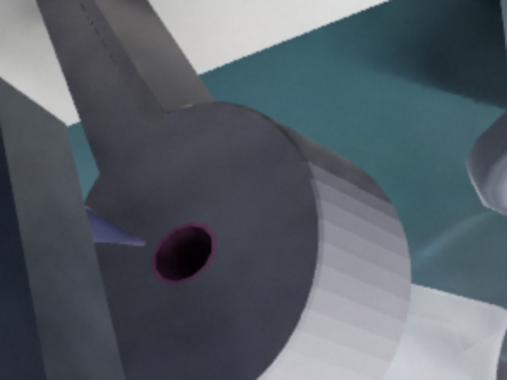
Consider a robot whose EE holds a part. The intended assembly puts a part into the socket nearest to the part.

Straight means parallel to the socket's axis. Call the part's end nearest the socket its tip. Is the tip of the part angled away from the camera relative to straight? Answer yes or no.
yes
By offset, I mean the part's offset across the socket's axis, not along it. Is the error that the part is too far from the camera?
No
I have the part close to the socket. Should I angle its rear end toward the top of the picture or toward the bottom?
Top
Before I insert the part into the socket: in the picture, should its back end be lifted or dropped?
Lifted
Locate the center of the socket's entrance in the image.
(183, 253)
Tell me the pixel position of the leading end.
(143, 243)
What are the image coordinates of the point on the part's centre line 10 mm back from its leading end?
(105, 232)
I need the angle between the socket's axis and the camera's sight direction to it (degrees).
40°
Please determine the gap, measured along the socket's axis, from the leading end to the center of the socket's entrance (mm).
12.2 mm
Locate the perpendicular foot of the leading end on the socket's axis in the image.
(130, 233)
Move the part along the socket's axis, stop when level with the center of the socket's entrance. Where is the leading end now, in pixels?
(196, 263)
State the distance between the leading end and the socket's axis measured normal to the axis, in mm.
3.1 mm
